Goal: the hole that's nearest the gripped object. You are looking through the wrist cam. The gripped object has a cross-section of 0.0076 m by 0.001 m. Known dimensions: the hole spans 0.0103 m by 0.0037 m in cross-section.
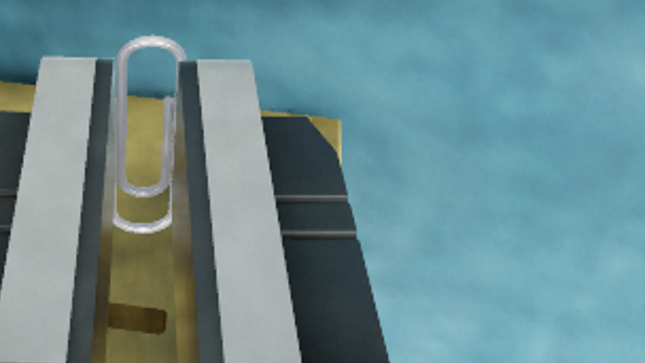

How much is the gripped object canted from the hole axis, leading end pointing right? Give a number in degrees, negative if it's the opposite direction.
0

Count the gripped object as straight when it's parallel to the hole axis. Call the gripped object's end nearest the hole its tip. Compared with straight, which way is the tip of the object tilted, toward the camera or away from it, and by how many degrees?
Away from the camera, 10°

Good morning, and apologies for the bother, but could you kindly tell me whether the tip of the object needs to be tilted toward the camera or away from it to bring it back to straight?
Toward

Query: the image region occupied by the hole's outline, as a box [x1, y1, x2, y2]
[76, 299, 167, 333]

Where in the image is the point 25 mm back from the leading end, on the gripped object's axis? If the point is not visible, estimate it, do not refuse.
(146, 67)

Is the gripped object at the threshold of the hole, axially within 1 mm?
no

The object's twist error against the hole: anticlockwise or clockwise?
The twist error is anticlockwise.

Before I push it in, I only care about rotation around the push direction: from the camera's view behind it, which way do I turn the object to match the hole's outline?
Clockwise

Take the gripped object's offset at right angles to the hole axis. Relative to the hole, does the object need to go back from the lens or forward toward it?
Forward toward the lens, 2 mm.

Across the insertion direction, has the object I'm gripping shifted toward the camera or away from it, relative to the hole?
It has shifted away from the camera.

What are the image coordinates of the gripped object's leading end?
(141, 231)

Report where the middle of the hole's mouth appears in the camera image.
(122, 316)

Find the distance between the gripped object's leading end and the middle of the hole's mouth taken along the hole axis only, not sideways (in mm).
12 mm

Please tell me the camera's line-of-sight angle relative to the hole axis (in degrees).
42 degrees

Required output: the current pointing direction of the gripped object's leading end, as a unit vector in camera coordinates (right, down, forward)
[-0.01, 0.74, 0.67]

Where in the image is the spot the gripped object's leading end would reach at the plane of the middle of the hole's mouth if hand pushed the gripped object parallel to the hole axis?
(139, 306)
